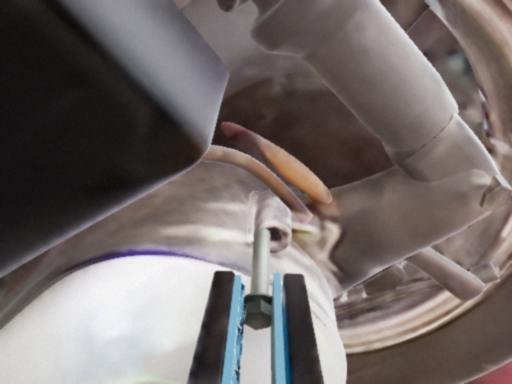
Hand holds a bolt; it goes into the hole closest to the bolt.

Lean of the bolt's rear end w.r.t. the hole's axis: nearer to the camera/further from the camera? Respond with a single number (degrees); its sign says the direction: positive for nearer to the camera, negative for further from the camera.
-6

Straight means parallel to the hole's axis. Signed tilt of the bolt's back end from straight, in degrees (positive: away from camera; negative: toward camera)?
+6°

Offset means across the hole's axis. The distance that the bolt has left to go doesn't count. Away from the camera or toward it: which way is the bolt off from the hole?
toward

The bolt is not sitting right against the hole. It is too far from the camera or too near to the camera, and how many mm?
Too near to the camera, by 6.9 mm.

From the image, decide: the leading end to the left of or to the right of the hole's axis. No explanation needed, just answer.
Left

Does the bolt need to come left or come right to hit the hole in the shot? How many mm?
Right, 3.8 mm
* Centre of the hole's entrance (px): [272, 238]
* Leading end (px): [262, 233]
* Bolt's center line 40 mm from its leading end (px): [258, 321]
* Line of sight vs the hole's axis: 35°
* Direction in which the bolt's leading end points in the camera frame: [0.04, -0.58, 0.81]
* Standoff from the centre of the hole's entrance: 7.1 mm
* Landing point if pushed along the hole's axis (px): [263, 222]
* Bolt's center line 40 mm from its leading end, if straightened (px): [257, 311]
